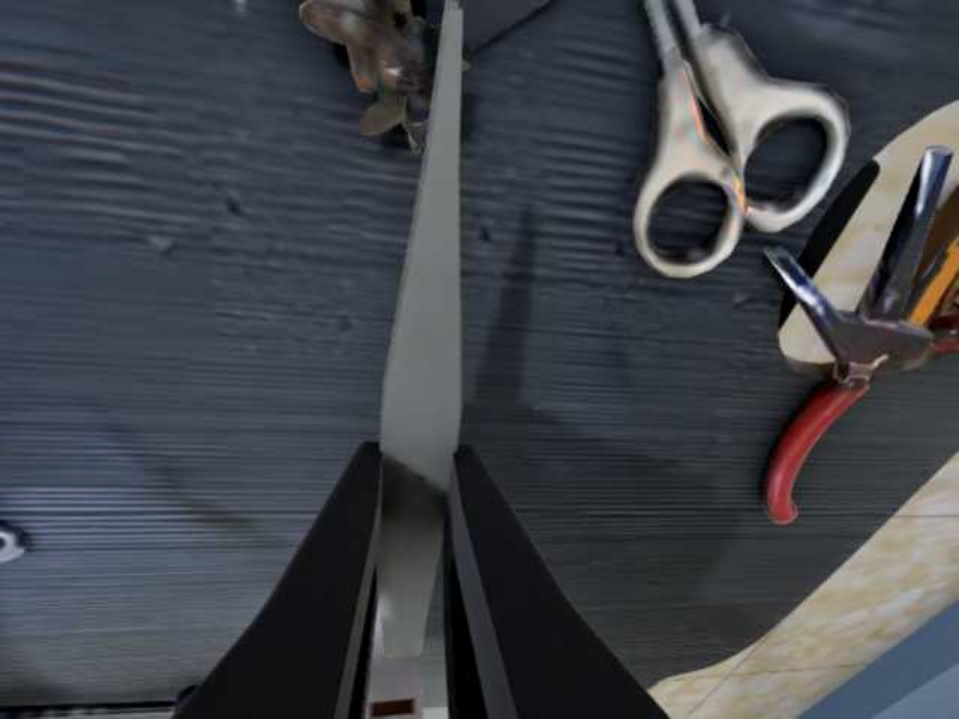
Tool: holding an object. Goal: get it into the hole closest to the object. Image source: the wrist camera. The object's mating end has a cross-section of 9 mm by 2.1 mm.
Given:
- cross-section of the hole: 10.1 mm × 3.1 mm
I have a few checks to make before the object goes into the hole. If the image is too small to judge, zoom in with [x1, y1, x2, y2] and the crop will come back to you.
[290, 519, 490, 719]
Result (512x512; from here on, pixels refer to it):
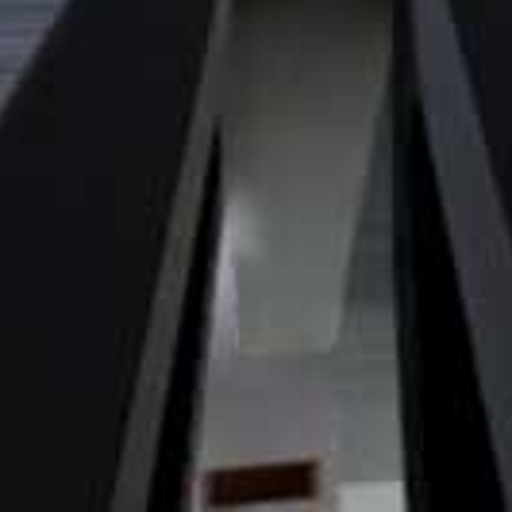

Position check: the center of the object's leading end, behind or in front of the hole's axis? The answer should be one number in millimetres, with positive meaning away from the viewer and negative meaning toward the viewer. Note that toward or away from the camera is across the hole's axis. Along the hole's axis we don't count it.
-3.6
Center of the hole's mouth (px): (261, 484)
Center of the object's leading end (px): (284, 342)
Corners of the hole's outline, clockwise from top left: (210, 472), (311, 462), (312, 496), (210, 506)
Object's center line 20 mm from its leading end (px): (293, 217)
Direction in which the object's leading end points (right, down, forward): [-0.12, 0.78, 0.61]
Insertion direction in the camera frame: [-0.14, 0.78, 0.61]
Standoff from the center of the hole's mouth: 39.3 mm
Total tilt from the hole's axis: 1°
